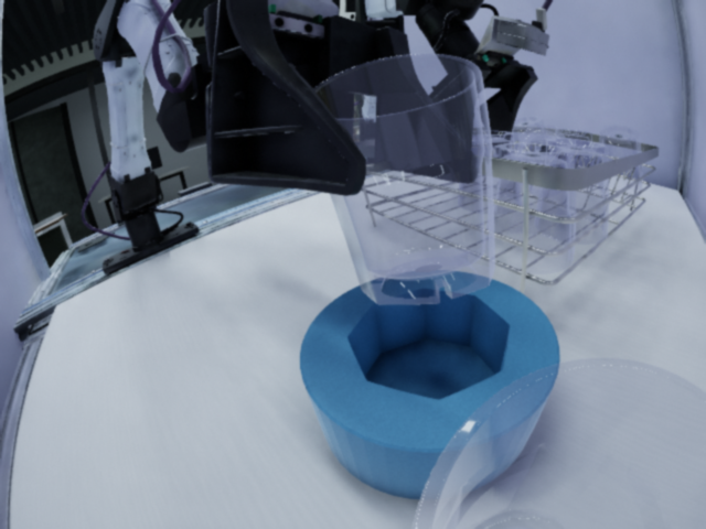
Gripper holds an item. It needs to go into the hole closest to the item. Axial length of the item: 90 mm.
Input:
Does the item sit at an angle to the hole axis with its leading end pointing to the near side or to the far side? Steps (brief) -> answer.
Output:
If it were straight, the item would be seen about 59° from end-on
It's seen about 73° from end-on
Its rear end leans 73 - 59 = 14° to the far side, so its leading end points to the near side
Final answer: Near side

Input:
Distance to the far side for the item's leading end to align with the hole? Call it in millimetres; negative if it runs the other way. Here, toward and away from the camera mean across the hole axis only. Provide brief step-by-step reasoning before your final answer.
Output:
Leading end at (428, 280), hole at (430, 332)
Gap along the axis ≈ 19.2 mm
Pushed straight in, it lands at (429, 312)
Its miss has a component of 20.5 px to the far side
Scale that way ≈ 1.27 px/mm
Offset = 20.5 / 1.27 = 16.1 mm
Final answer: -16.1

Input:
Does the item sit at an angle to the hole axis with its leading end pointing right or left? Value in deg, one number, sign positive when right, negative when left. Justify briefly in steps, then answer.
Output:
Leading end at (428, 280)
50 mm back along its center line: (410, 174)
If it were straight, that would be at (423, 175)
The difference has a component of 13.4 px left
At about 2.29 px/mm, that's 13.4 / 2.29 = 5.9 mm
Its rear end leans asin(5.9 / 50) = 7° that way, so its leading end points right
Final answer: 7
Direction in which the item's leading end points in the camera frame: [0.20, 0.96, 0.20]
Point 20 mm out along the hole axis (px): (430, 297)
